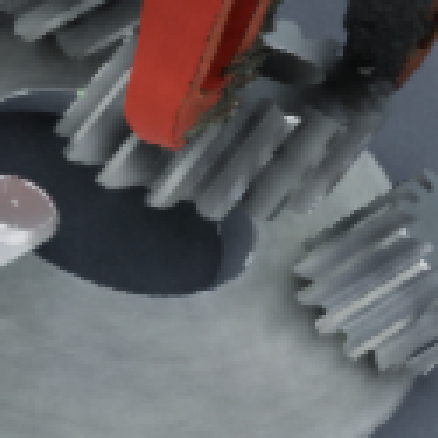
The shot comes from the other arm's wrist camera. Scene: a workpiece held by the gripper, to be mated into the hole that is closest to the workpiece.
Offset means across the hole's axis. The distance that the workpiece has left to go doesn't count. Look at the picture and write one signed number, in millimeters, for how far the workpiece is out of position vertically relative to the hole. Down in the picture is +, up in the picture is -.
+2.1 mm

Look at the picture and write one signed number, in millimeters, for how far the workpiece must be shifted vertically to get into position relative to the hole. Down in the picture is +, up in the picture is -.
-2.1 mm

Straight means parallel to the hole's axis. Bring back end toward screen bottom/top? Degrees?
Toward screen bottom, 20°

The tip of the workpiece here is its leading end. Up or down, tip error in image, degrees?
Down 20°

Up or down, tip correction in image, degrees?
Up 20°
